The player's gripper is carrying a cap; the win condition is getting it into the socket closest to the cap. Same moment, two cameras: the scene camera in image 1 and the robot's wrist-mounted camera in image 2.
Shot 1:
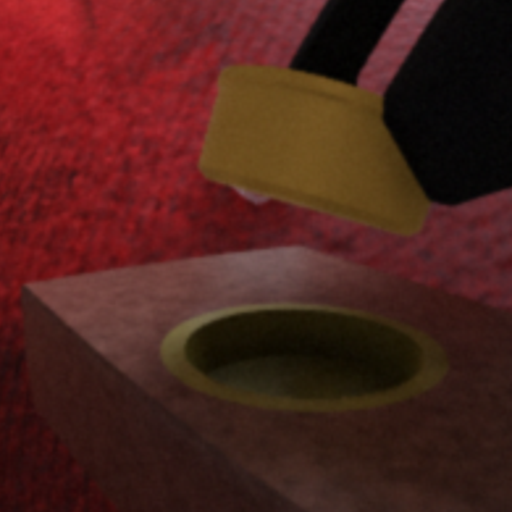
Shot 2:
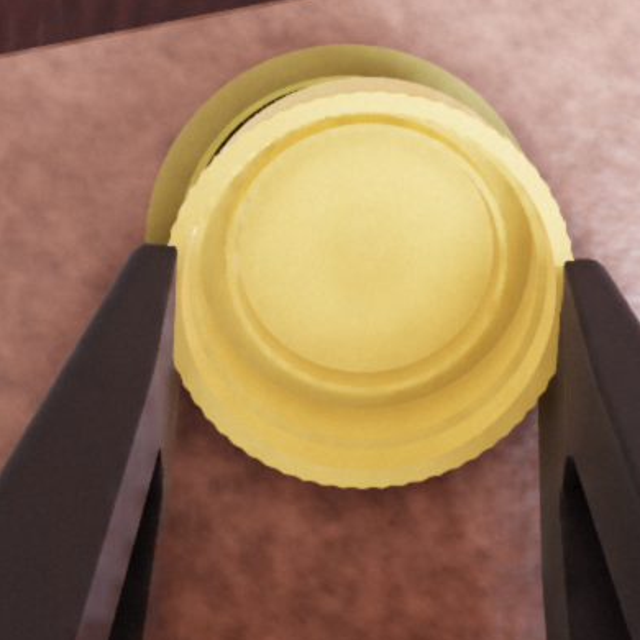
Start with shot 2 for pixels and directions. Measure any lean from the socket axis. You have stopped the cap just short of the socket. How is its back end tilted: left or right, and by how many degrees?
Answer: Right, 1.8°
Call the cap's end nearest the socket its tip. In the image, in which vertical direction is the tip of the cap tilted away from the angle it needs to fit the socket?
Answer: Up
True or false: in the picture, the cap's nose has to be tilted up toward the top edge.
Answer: False
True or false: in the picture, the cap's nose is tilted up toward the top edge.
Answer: True
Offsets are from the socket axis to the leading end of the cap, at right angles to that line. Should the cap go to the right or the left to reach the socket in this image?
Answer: The left
